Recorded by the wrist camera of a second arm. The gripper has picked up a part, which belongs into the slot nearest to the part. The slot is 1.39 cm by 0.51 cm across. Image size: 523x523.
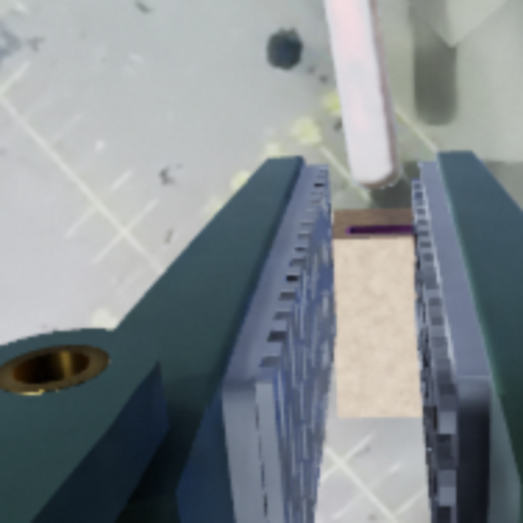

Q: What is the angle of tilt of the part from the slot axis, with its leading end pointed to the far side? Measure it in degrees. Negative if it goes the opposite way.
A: -9
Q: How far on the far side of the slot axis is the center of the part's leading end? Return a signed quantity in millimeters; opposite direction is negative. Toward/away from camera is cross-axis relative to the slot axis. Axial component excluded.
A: -0.1
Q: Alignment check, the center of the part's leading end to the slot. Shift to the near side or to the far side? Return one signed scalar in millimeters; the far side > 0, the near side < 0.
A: +0.1
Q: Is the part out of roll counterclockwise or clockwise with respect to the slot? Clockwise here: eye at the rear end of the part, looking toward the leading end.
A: Counterclockwise
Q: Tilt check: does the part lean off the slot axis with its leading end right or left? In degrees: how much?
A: Right, 6°
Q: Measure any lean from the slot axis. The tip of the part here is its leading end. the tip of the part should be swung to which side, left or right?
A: left
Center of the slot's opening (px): (381, 229)
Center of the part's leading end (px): (379, 189)
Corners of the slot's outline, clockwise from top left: (349, 226), (413, 225), (414, 232), (349, 234)
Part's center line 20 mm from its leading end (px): (365, 96)
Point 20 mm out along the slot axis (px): (378, 139)
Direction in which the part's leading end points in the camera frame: [0.14, 0.92, 0.37]
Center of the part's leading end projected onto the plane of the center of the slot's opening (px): (380, 229)
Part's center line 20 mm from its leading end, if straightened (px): (376, 97)
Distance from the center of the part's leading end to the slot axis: 0.3 mm
